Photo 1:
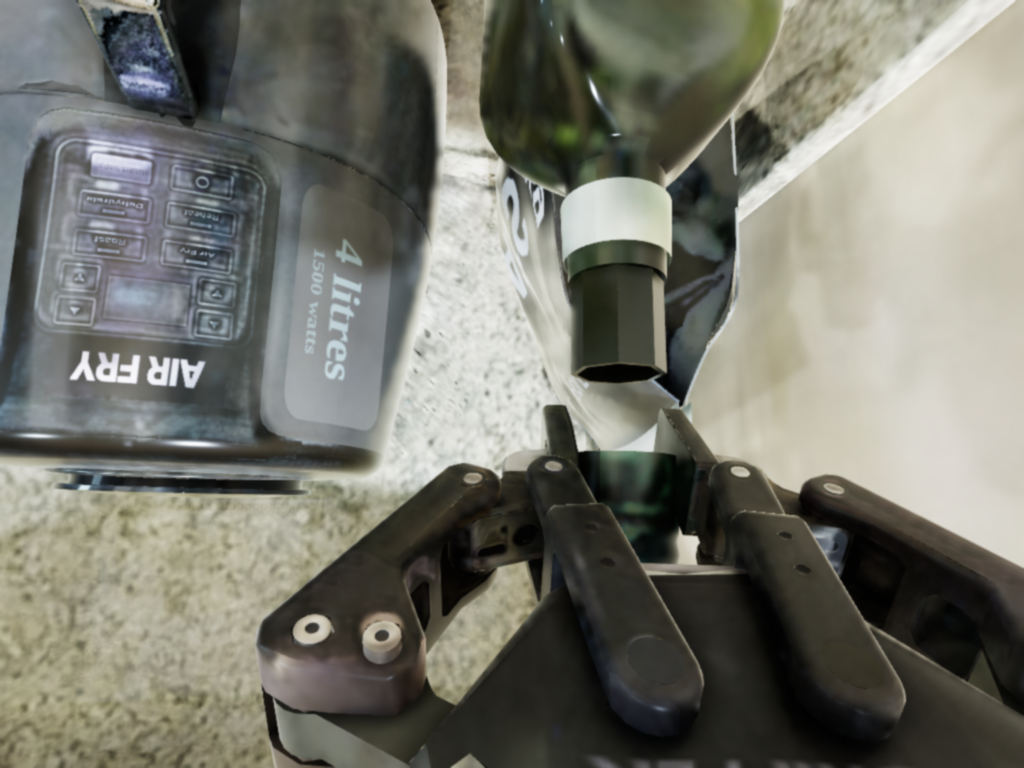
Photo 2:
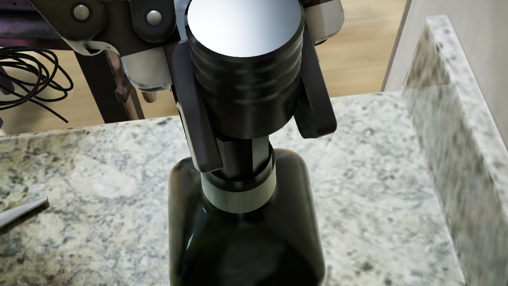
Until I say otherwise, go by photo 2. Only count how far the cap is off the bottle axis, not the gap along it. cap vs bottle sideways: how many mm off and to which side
5.1 mm, right
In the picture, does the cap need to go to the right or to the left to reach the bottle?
It needs to go to the left.
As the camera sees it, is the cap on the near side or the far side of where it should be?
the near side
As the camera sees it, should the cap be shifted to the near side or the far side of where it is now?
the far side
